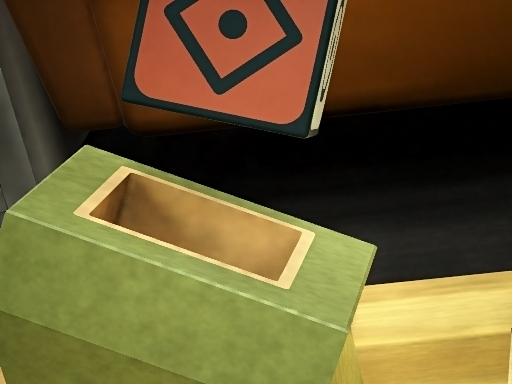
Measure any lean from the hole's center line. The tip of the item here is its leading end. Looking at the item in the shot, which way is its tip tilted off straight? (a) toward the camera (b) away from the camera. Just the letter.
a
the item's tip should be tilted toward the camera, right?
no
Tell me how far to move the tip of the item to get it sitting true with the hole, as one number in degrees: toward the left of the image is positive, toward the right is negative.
7°
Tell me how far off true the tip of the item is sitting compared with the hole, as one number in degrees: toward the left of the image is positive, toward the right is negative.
-7°
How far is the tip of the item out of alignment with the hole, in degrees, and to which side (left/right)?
7 degrees, right
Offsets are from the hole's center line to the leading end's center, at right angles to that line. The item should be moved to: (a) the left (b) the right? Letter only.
b
